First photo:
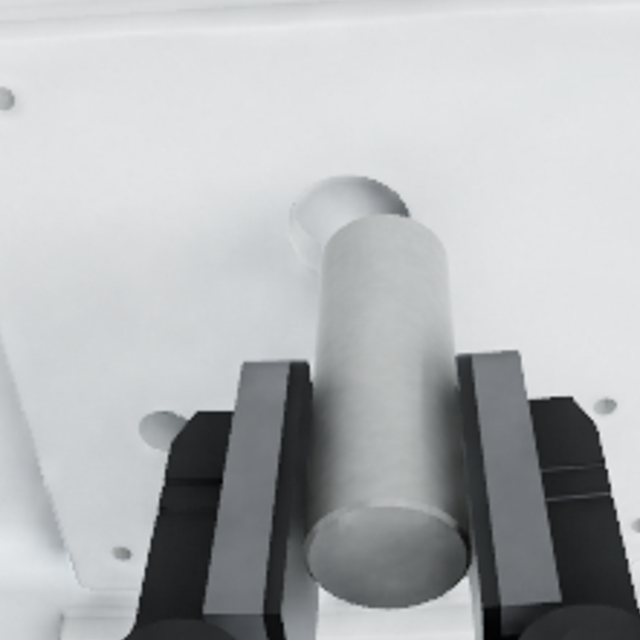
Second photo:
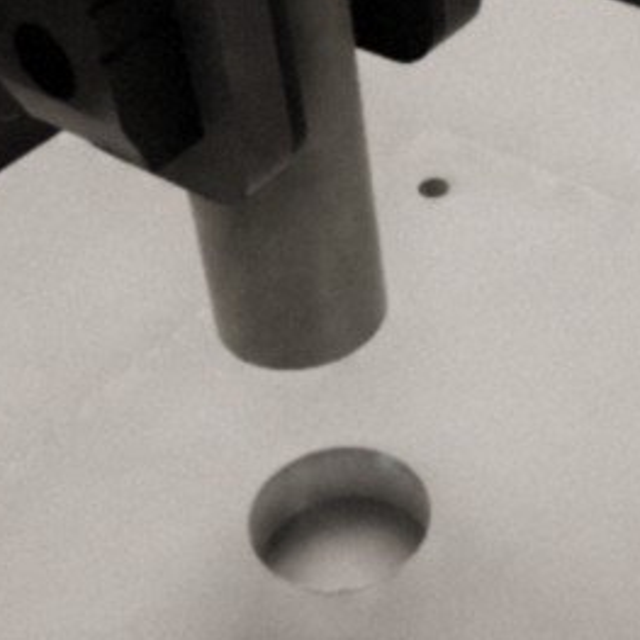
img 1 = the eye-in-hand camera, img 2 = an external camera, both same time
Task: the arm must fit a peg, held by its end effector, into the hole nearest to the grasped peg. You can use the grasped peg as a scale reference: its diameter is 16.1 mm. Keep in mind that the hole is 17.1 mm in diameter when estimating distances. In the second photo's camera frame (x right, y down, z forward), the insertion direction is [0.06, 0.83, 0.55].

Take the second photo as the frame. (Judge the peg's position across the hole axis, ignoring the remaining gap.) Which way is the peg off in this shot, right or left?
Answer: It's off to the left.

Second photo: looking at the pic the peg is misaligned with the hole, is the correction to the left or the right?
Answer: to the right

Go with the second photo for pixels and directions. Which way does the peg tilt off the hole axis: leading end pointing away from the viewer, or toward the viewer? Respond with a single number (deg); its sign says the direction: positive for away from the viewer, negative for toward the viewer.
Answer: -0.2

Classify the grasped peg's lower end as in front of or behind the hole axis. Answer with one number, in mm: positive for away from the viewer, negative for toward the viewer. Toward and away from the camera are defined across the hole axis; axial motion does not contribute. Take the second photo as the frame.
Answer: 8.2

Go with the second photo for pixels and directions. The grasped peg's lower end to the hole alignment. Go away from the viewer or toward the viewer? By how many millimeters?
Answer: toward, 8.2 mm
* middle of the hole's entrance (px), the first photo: (349, 228)
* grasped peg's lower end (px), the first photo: (384, 265)
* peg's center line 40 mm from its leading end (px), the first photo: (386, 490)
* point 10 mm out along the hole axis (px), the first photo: (349, 270)
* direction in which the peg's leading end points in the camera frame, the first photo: [-0.05, -0.41, 0.91]
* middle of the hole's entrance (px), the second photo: (339, 514)
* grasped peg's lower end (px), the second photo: (302, 313)
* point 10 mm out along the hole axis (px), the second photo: (328, 439)
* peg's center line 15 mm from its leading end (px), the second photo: (280, 185)
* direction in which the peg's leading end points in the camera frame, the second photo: [0.08, 0.83, 0.55]
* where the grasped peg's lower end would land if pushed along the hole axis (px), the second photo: (322, 452)
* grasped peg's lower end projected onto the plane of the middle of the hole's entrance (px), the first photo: (382, 187)

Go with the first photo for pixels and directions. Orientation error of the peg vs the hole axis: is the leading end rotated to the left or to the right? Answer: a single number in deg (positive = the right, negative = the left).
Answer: 0.7

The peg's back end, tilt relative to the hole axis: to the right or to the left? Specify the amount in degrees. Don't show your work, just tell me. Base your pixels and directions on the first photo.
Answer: left, 0.7 degrees

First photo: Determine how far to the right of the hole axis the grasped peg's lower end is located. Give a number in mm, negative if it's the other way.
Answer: 4.6

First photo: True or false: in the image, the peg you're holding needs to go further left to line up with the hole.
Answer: True
